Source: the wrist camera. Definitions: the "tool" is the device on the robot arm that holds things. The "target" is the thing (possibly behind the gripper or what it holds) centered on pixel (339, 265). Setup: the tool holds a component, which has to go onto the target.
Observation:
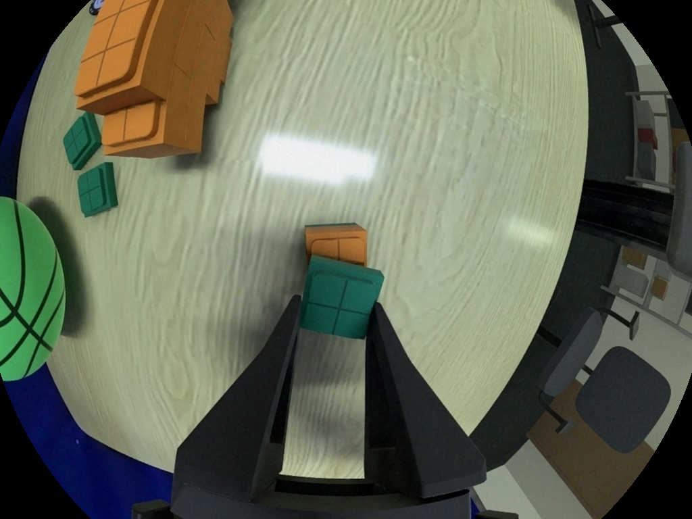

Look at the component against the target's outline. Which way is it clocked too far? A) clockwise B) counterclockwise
A

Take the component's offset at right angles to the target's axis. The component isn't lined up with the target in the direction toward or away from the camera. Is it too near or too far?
Too far

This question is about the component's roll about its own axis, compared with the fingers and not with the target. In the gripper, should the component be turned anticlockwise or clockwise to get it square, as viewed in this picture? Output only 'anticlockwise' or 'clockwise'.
anticlockwise

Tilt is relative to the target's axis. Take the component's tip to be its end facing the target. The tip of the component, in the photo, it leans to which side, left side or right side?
right

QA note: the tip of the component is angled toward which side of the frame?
Right

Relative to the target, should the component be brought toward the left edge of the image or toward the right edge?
It should be brought toward the right edge.

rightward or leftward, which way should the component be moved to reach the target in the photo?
rightward

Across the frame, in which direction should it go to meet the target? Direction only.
right

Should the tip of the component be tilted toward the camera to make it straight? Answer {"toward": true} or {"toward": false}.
{"toward": true}

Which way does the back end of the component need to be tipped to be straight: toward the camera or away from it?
The back end needs to be tipped away from the camera.
